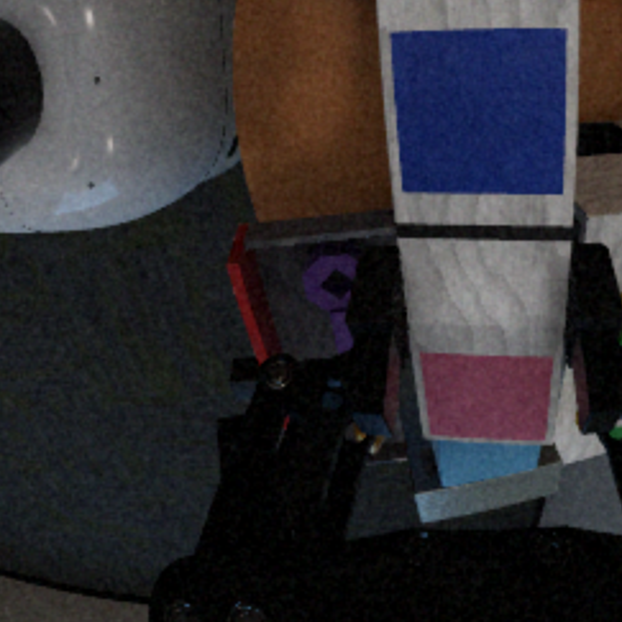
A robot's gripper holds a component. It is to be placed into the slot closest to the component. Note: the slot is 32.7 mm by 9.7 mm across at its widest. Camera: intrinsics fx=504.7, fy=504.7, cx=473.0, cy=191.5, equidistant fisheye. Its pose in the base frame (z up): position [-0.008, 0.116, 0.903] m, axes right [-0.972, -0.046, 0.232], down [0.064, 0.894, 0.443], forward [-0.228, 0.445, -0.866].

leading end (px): [489, 430]
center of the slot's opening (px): [478, 452]
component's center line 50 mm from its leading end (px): [485, 262]
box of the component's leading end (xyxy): [423, 413, 553, 445]
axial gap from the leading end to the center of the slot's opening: 41 mm
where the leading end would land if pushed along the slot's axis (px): [489, 503]
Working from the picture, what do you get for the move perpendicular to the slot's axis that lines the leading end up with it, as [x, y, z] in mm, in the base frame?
[-1.6, -0.1, -20.3]
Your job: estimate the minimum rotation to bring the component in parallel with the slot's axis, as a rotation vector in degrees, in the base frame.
[-4, 0, 1]
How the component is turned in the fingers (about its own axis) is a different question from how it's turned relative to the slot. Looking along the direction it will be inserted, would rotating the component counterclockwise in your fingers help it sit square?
Yes
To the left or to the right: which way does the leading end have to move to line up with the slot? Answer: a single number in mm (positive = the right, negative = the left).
-3
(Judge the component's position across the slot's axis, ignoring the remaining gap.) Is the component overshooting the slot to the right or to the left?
right
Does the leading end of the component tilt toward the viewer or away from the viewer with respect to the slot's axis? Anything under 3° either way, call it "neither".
toward
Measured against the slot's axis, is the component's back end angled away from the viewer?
yes
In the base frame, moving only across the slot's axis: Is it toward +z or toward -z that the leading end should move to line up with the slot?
-z
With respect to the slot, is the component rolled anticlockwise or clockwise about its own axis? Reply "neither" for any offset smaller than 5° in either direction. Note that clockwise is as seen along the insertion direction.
clockwise
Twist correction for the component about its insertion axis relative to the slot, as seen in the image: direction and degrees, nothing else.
counterclockwise 19°
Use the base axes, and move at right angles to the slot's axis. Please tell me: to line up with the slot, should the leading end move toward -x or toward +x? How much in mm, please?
-x, 2 mm
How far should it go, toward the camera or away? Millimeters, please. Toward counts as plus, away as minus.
-20 mm
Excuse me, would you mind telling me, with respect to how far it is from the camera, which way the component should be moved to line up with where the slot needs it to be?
Farther from the camera
